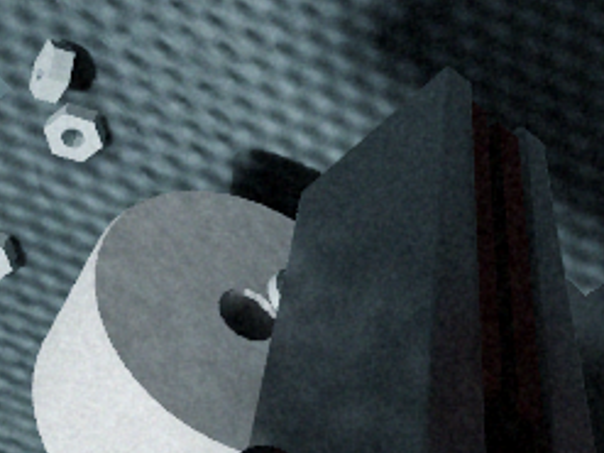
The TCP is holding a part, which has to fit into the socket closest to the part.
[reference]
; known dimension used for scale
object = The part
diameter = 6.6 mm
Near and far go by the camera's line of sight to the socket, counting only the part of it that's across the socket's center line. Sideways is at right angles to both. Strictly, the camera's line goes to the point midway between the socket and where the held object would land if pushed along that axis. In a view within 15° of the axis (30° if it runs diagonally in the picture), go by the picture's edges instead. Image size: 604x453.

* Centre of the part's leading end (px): (282, 305)
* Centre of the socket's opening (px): (248, 314)
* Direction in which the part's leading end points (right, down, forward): [-0.67, 0.63, 0.39]
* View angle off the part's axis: 54.8°
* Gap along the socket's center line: 8 mm
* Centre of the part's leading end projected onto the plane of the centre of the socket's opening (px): (255, 347)

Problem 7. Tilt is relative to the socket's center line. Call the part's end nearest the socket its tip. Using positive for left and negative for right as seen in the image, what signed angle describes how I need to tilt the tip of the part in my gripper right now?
-15.7°

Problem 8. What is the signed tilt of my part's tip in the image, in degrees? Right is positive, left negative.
-15.7°

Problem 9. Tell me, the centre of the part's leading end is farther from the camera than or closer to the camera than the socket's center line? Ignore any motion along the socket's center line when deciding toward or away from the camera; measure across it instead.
Closer

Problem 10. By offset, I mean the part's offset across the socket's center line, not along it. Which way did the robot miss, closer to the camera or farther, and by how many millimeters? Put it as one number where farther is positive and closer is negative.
-4 mm
